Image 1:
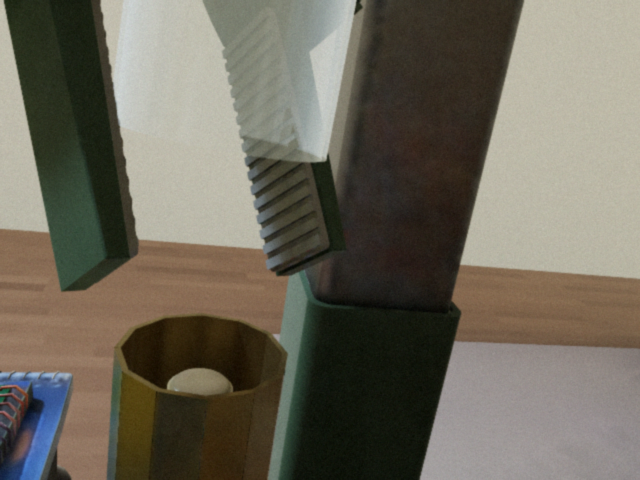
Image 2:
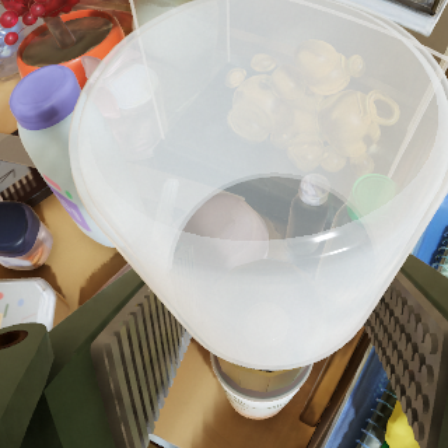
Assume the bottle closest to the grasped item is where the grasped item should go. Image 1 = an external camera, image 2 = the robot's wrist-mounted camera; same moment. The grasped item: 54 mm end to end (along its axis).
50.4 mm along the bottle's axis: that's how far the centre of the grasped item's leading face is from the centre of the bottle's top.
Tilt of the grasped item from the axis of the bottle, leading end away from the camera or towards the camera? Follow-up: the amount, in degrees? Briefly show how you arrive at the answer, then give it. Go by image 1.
If it were straight, the grasped item would be seen about 81° from end-on
It's seen about 85° from end-on
Its tail end leans 85 - 81 = 4° away from the camera, so its leading end points towards the camera
=> Towards, 4°
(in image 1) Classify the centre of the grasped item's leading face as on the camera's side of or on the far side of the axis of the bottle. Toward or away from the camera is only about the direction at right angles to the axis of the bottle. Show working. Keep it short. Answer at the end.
Image 1: leading end at [221, 139], bottle at [204, 350]
Image 2: leading end at [273, 263], bottle at [267, 315]
Let g be the gap along the axis, d the offset away from image 1's camera, and s the offset to the right in image 1
s ≈ -1.3 mm
In image 1 it looks 45.6 mm out along the axis: 0.87 g + 0.49 d = 45.6
In image 2 it looks 11.5 mm out along the axis: 0.29 g - 0.87 d + 0.39 s = 11.5
Solving: g = 50.7 mm, d = 3.1 mm
=> Far side
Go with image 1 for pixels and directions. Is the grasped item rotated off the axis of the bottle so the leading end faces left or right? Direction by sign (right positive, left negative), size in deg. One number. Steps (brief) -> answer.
Leading end at [221, 139]
20 mm back along its center line: [236, 46]
If it were straight, that would be at [231, 45]
The difference has a component of 4.9 px right
At about 4.8 px/mm, that's 4.9 / 4.8 = 1.0 mm
Its tail end leans asin(1.0 / 20) = 3° that way, so its leading end points left
=> -3
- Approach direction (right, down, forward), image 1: [-0.16, 0.94, 0.29]
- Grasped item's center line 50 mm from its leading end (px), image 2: [262, 106]
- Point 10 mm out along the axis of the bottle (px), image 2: [268, 305]
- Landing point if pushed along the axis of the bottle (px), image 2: [265, 325]
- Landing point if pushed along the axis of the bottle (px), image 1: [199, 343]
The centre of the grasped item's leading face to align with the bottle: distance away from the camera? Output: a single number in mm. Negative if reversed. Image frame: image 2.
+3.5
